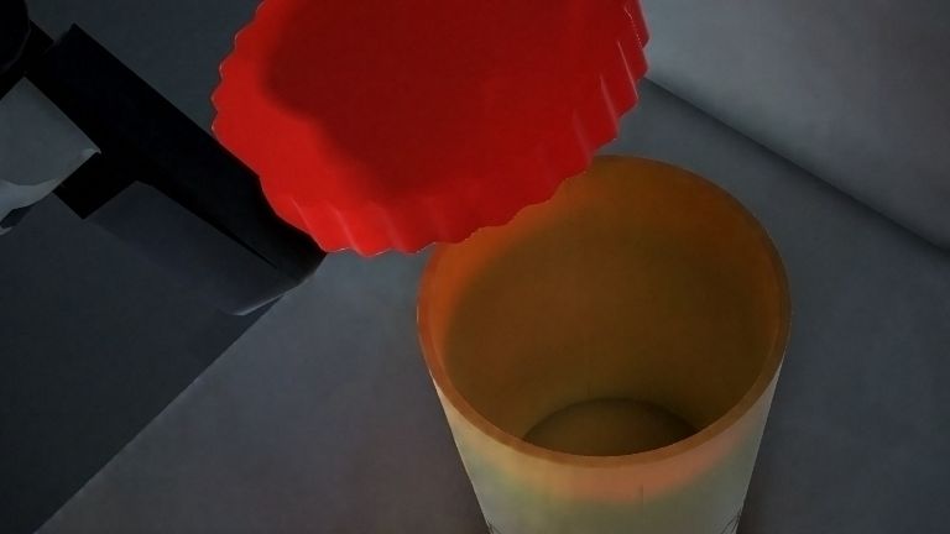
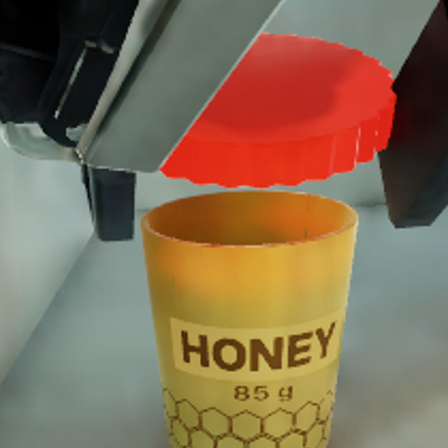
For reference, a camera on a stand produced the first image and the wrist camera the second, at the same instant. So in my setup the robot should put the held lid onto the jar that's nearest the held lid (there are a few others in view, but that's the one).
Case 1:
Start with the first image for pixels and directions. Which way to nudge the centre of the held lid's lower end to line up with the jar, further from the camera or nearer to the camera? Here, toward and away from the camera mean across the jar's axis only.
Nearer
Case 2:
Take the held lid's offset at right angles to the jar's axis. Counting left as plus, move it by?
-17 mm
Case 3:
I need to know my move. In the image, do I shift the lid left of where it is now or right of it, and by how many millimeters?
Right of it, 17 mm
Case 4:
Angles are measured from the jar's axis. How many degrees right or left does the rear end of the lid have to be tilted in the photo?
13° right.
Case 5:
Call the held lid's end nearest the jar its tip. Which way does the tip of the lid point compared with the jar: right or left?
Right
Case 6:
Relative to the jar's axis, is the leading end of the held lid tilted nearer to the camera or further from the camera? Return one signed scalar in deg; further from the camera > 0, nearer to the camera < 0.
-9
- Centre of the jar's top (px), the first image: (602, 301)
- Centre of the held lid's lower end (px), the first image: (438, 91)
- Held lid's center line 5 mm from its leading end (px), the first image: (423, 60)
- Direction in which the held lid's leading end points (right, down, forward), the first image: [0.31, 0.64, 0.70]
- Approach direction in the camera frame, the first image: [0.09, 0.56, 0.82]
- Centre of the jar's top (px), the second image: (246, 215)
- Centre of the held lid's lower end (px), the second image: (247, 122)
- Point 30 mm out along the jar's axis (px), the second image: (246, 70)
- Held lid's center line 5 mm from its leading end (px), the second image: (248, 96)
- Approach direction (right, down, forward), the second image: [0.08, 0.93, 0.36]
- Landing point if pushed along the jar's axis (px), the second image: (247, 247)
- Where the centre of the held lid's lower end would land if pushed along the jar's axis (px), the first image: (457, 212)
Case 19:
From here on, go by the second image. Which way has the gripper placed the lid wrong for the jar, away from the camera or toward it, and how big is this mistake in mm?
Toward the camera, 23 mm.
